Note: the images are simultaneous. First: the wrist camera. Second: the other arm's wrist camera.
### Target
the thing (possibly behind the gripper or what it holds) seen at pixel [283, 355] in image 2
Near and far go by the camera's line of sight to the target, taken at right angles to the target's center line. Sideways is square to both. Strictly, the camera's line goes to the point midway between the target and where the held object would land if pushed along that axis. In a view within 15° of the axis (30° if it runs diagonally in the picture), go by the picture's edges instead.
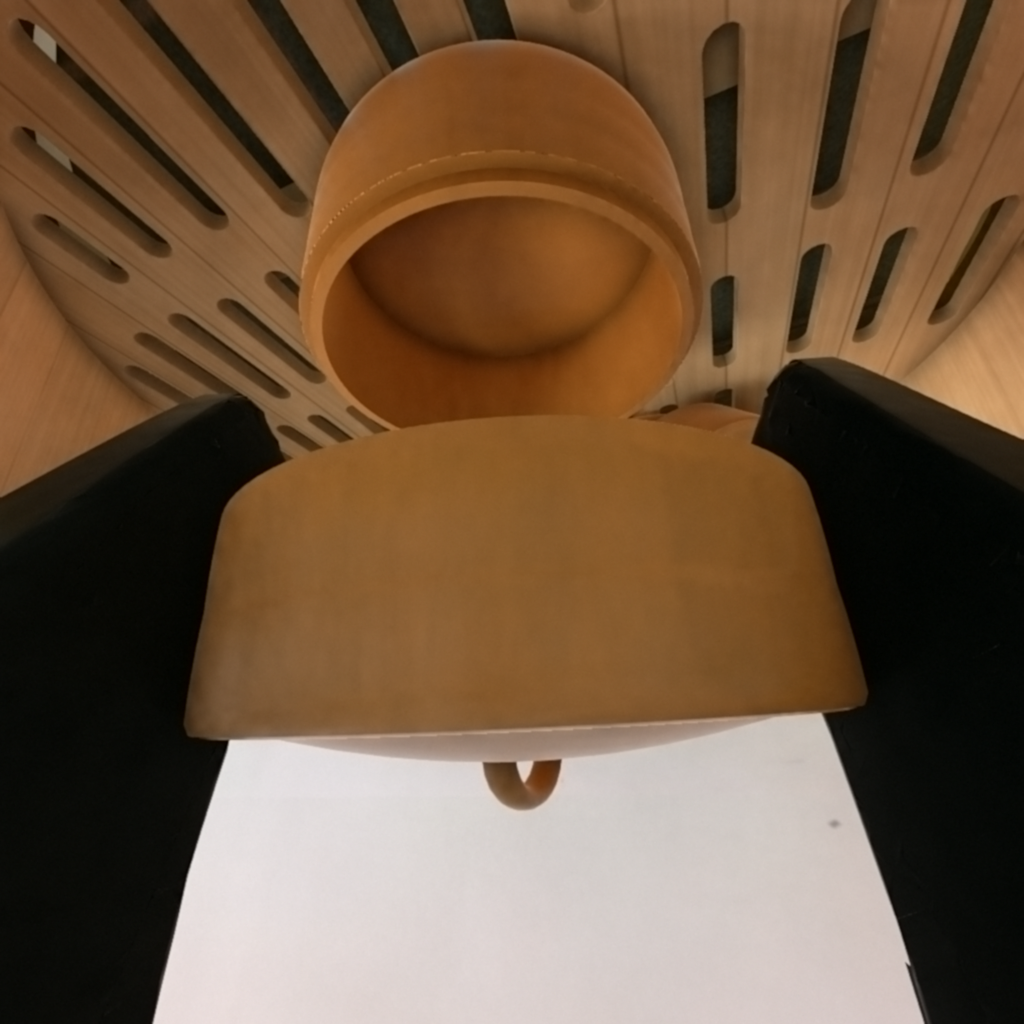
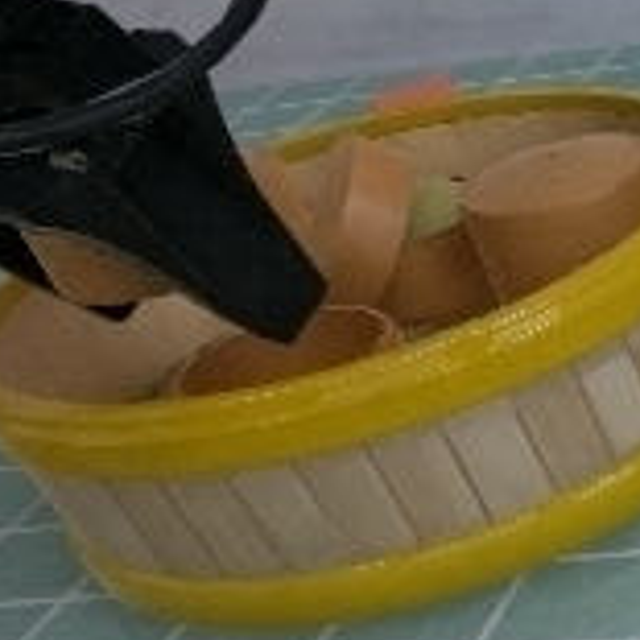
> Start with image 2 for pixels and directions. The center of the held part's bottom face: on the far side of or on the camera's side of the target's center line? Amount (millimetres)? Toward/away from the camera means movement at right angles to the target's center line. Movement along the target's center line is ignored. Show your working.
Image 2: leading end at [188, 252], target at [283, 355]
Image 1: leading end at [517, 555], target at [503, 362]
Let g be the gap along the axis, d the offset away from image 2's camera, and s the offset to the right in image 2
s ≈ -7.0 mm
In image 2 it looks 31.7 mm out along the axis: 0.94 g + 0.35 d = 31.7
In image 1 it looks 0.7 mm across the axis (right is positive): 0.89 d - 0.45 s = 0.7
Solving: g = 34.7 mm, d = -2.8 mm
=> Camera's side, 2.8 mm
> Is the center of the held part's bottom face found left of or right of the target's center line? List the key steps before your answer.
Leading end at [188, 252], target at [283, 355]
Gap along the axis ≈ 34.8 mm
Pushed straight on, it lands at [259, 367]
Its miss has a component of 27.3 px left
Scale that way ≈ 3.91 px/mm
Offset = 27.3 / 3.91 = 7.0 mm
=> Left
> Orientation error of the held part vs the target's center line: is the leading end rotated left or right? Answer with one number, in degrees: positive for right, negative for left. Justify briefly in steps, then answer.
Leading end at [188, 252]
10 mm back along its center line: [167, 216]
If it were straight, that would be at [166, 217]
The difference has a component of 1.0 px right
At about 4.29 px/mm, that's 1.0 / 4.29 = 0.2 mm
Its tail end leans asin(0.2 / 10) = 1° that way, so its leading end points left
=> -1
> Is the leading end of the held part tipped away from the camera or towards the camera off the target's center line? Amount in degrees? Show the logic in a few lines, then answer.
If it were straight, the held part would be seen about 73° from end-on
It's seen about 74° from end-on
Its tail end leans 74 - 73 = 1° away from the camera, so its leading end points towards the camera
=> Towards, 1 degree
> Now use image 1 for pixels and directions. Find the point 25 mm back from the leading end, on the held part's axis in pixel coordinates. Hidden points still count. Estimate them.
[528, 794]
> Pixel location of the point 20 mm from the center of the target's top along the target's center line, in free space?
[507, 473]
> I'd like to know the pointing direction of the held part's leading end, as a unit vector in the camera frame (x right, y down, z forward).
[-0.04, -0.93, 0.36]
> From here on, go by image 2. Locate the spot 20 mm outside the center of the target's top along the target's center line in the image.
[244, 291]
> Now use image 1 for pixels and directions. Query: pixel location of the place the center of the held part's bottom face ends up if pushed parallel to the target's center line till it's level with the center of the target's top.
[507, 328]
